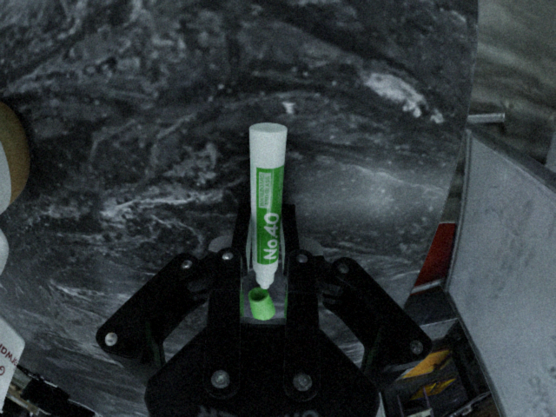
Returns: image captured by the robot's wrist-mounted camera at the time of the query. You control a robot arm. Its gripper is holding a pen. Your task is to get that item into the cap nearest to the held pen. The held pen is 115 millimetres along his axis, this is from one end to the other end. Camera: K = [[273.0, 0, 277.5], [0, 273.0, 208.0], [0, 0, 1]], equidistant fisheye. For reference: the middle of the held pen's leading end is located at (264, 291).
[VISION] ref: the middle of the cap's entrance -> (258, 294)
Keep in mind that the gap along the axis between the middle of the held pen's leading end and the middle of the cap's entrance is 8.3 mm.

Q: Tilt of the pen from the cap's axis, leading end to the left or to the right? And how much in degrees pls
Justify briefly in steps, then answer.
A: Leading end at (264, 291)
50 mm back along its center line: (265, 236)
If it were straight, that would be at (249, 236)
The difference has a component of 15.8 px to the right
At about 1.68 px/mm, that's 15.8 / 1.68 = 9.4 mm
Its tail end leans asin(9.4 / 50) = 11° that way, so its leading end points to the left
So: Left, 11°
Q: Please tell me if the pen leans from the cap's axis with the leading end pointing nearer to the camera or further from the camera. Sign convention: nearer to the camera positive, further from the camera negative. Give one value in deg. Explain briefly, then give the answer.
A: If it were straight, the pen would be seen about 43° from end-on
It's seen about 40° from end-on
Its tail end leans 43 - 40 = 3° nearer to the camera, so its leading end points further from the camera
So: -3
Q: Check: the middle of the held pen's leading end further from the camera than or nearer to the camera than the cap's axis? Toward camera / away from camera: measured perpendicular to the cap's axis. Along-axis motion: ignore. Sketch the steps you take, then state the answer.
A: Leading end at (264, 291), cap at (258, 294)
Gap along the axis ≈ 8.3 mm
Pushed straight in, it lands at (266, 298)
Its miss has a component of 6.9 px nearer to the camera
Scale that way ≈ 1.0 px/mm
Offset = 6.9 / 1.0 = 6.9 mm
So: Nearer
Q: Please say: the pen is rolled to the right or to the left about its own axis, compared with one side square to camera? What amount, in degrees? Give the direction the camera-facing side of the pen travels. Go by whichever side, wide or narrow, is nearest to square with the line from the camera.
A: Can't tell exactly from this view: somewhere between 25° left and 9° right. A closer look or another angle would help.
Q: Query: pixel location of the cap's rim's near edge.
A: (259, 300)
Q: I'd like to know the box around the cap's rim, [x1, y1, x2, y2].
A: [249, 287, 266, 300]
